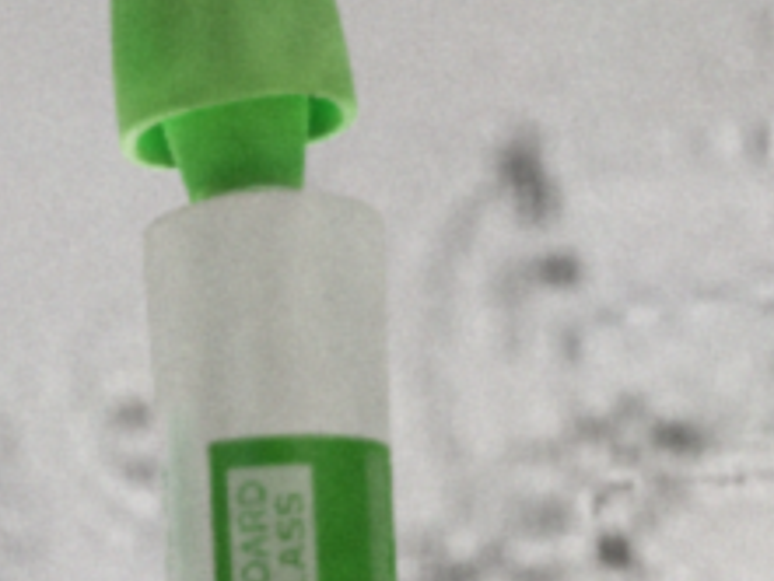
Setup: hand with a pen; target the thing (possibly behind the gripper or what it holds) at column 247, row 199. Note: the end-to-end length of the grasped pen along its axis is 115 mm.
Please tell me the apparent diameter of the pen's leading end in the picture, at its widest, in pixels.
242 px

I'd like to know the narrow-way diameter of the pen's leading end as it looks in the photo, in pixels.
67 px

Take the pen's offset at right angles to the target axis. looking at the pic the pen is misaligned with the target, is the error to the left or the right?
to the right

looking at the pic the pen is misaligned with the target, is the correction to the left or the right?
to the left

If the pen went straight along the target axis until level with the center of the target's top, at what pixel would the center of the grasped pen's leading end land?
(256, 188)

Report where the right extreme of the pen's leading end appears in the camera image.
(383, 214)

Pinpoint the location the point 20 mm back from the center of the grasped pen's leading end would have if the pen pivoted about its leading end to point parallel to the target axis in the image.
(297, 478)

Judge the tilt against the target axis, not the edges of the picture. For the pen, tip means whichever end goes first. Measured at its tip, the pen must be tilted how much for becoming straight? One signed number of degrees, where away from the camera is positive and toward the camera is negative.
-2°

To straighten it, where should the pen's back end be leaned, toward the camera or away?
It should be leaned away from the camera.

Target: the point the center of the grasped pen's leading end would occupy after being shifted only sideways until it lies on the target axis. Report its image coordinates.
(252, 233)

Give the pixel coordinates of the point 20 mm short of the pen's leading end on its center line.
(274, 479)

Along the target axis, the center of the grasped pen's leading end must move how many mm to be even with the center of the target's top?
2.8 mm

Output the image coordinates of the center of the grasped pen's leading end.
(261, 223)

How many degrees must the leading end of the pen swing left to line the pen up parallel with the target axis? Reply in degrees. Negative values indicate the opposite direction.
5

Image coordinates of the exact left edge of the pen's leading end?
(141, 233)

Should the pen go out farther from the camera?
Yes

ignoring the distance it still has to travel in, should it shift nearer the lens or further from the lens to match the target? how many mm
further from the lens, 2.7 mm
